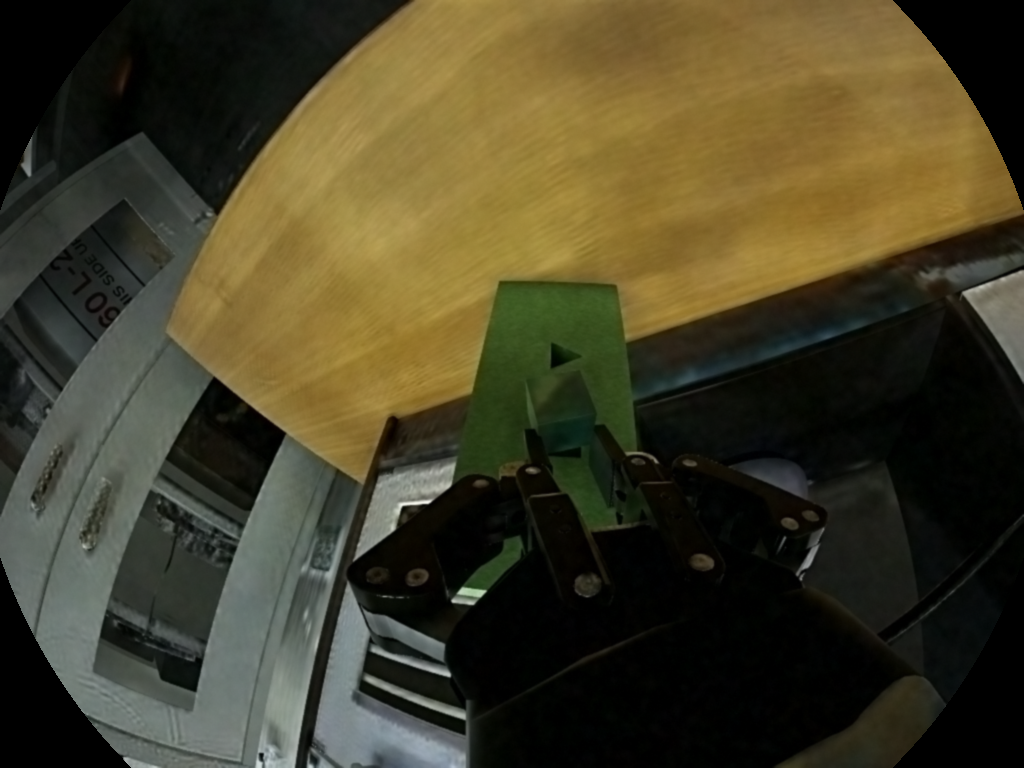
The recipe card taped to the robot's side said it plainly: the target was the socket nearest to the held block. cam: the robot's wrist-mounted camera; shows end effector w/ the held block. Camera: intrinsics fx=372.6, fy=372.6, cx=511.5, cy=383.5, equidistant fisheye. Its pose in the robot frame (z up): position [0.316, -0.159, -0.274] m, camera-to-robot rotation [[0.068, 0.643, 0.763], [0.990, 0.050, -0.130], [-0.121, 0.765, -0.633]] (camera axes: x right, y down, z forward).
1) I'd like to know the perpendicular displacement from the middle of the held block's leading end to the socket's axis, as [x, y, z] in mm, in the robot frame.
[0.0, -0.2, -8.6]
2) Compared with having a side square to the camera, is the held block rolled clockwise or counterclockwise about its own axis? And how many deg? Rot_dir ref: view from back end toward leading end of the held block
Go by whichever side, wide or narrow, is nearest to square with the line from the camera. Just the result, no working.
17.2 deg counterclockwise
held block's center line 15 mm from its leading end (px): (559, 409)
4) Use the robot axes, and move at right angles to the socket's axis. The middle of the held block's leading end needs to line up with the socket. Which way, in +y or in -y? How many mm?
0.2 mm -y
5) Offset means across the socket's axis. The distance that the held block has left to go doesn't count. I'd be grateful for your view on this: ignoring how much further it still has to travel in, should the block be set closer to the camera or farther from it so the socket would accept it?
farther
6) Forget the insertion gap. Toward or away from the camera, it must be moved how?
Away from the camera
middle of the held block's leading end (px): (558, 428)
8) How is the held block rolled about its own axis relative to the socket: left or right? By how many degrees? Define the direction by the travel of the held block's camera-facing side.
17.0 deg right
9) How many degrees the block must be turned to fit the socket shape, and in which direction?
17.0° clockwise
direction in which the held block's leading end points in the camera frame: [0.07, 0.65, 0.76]
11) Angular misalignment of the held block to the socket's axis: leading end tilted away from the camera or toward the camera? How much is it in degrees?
0.6 deg toward
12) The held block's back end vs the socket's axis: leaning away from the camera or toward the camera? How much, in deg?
0.6 deg away
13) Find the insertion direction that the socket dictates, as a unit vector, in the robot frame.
[1.00, 0.00, 0.00]
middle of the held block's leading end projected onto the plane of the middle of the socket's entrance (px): (557, 447)
